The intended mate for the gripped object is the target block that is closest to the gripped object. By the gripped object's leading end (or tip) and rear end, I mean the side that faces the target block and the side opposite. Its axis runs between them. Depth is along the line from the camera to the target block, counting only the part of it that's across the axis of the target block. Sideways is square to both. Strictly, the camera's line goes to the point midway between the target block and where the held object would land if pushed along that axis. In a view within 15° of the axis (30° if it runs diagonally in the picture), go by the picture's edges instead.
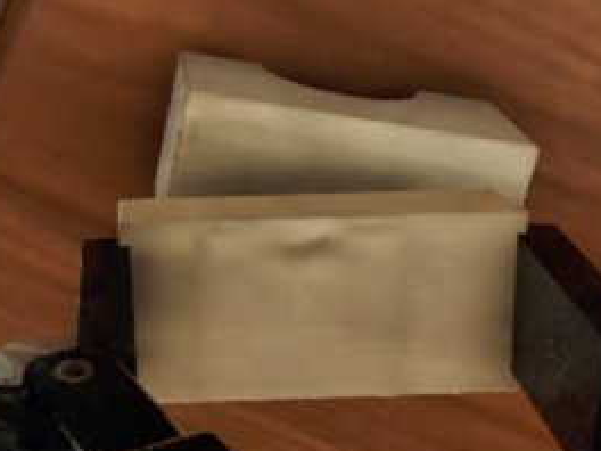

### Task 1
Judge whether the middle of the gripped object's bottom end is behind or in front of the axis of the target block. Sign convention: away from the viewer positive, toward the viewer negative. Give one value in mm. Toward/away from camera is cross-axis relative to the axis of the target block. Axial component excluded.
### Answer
4
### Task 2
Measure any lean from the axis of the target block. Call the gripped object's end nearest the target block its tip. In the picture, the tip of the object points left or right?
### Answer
left
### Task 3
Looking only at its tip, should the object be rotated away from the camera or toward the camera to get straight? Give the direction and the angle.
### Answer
Toward the camera, 8°
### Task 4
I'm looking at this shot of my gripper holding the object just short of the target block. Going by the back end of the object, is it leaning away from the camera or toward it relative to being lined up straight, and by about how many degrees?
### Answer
Toward the camera, 8°
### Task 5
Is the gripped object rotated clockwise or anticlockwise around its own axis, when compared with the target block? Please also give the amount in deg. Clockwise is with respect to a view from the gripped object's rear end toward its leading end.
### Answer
11 deg anticlockwise
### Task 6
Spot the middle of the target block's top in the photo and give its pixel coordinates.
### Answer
[347, 197]
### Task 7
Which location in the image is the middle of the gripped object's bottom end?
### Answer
[307, 279]
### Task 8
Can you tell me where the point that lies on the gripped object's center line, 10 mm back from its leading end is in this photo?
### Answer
[317, 297]
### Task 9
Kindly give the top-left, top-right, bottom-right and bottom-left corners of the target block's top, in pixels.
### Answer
[185, 88], [544, 146], [497, 297], [155, 246]
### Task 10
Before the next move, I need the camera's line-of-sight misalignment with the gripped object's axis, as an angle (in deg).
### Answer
19
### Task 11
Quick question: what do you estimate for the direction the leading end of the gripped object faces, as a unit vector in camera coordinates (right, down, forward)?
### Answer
[-0.03, -0.21, 0.98]
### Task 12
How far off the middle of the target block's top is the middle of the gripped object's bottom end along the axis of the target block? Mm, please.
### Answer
15 mm
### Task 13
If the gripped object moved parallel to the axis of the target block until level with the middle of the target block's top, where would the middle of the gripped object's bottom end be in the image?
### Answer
[294, 243]
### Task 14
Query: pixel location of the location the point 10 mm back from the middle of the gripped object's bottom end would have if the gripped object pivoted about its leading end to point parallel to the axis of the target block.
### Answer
[316, 307]
